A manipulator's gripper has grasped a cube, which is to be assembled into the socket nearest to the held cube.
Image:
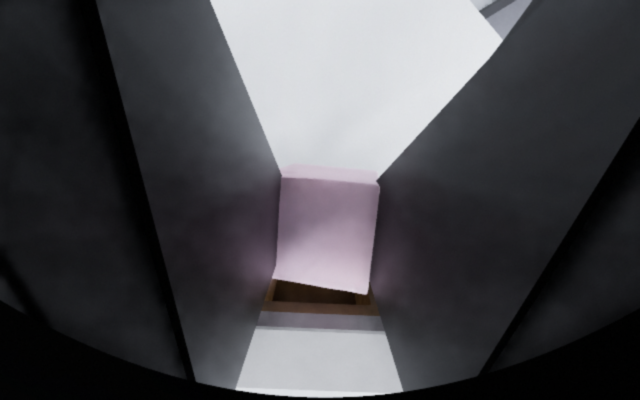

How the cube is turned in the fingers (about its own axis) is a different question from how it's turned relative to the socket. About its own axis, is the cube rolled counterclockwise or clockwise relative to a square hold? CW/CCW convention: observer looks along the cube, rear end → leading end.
clockwise
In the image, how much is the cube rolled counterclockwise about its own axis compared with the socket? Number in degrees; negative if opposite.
-11
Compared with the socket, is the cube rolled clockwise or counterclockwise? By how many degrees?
clockwise, 11 degrees
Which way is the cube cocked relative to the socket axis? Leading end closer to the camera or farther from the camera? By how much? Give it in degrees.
closer, 9 degrees
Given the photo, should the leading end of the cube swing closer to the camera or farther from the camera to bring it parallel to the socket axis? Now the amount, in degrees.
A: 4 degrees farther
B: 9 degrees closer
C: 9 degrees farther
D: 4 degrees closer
C
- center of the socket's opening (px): [316, 268]
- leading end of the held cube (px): [321, 261]
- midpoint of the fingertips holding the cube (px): [320, 210]
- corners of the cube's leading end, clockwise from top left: [289, 238], [367, 249], [368, 296], [259, 277]
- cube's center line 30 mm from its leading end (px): [327, 183]
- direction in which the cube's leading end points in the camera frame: [-0.07, 0.96, 0.25]
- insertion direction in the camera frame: [-0.06, 0.92, 0.39]
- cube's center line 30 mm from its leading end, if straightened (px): [326, 187]
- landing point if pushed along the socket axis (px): [320, 269]
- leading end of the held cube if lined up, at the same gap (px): [317, 260]
